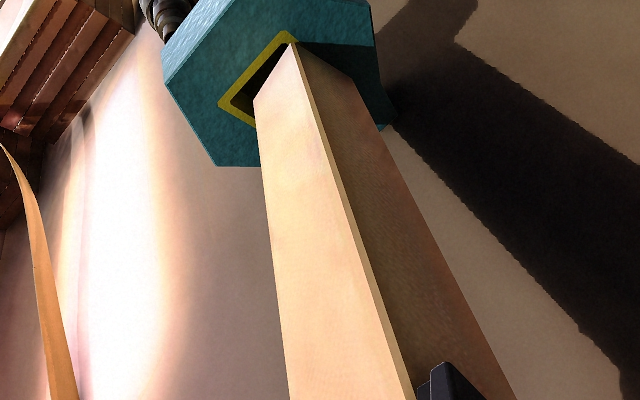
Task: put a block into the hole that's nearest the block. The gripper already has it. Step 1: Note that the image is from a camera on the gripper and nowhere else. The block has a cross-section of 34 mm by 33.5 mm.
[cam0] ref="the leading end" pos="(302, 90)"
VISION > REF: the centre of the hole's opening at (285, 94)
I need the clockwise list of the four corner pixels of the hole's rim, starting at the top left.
(283, 41), (339, 86), (287, 138), (228, 102)
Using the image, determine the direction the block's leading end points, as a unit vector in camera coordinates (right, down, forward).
[-0.17, -0.65, 0.74]
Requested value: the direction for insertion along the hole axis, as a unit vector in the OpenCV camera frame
[-0.29, -0.72, 0.63]
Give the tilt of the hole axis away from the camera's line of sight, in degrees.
37
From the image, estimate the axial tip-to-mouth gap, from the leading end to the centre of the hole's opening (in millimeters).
4
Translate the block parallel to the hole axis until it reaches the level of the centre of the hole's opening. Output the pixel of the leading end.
(300, 85)
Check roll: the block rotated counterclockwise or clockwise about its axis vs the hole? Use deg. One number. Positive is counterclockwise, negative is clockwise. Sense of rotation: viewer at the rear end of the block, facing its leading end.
9
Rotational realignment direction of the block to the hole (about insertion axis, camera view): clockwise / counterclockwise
clockwise
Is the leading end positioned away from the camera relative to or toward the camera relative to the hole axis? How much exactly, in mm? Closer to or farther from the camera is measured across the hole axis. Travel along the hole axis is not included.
1 mm toward
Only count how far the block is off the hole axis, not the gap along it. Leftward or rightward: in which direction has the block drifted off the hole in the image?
Rightward
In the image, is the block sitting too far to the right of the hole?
Yes
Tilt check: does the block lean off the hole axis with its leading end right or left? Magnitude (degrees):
4° right
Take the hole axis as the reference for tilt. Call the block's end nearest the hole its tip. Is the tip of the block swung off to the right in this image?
Yes.
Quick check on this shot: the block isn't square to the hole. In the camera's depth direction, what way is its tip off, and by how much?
Away from the camera, 10°
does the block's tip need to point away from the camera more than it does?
no
